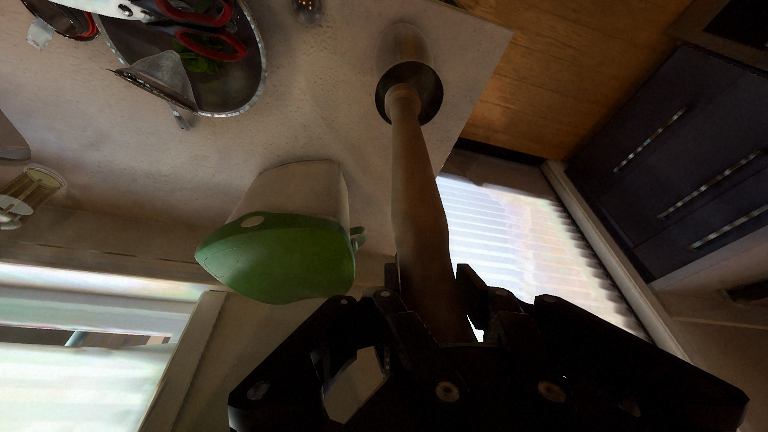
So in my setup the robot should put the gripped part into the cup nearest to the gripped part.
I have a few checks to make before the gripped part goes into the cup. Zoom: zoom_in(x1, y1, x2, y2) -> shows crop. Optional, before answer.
zoom_in(310, 20, 500, 210)
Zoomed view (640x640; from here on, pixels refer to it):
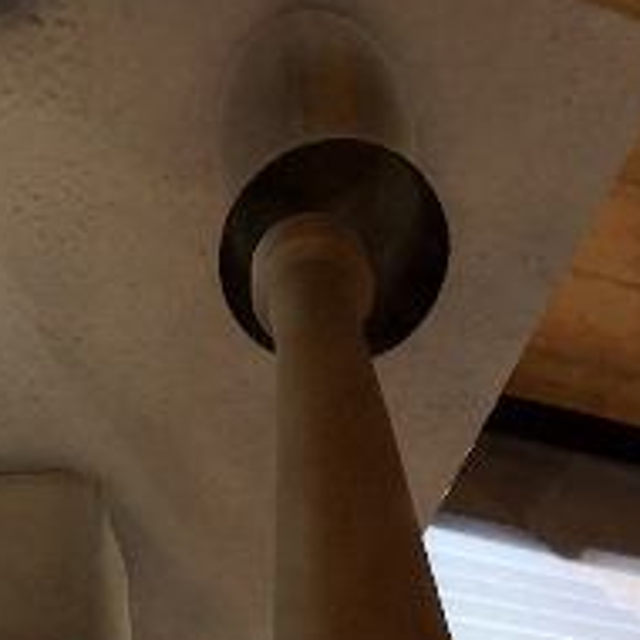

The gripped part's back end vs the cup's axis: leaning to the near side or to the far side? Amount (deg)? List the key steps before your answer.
Leading end at (308, 268)
50 mm back along its center line: (318, 345)
If it were straight, that would be at (317, 342)
The difference has a component of 3.0 px to the far side
At about 3.02 px/mm, that's 3.0 / 3.02 = 1.0 mm
Its back end leans asin(1.0 / 50) = 1° that way, so its leading end points to the near side
Answer: 1° to the far side

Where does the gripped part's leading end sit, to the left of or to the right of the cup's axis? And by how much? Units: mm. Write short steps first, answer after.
Leading end at (308, 268), cup at (334, 262)
Gap along the axis ≈ 7.2 mm
Pushed straight in, it lands at (307, 259)
Its miss has a component of 26.2 px left
Scale that way ≈ 2.9 px/mm
Offset = 26.2 / 2.9 = 9.0 mm
Answer: 9.0 mm left
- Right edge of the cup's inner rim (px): (448, 238)
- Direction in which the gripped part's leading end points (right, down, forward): [-0.02, -0.75, 0.66]
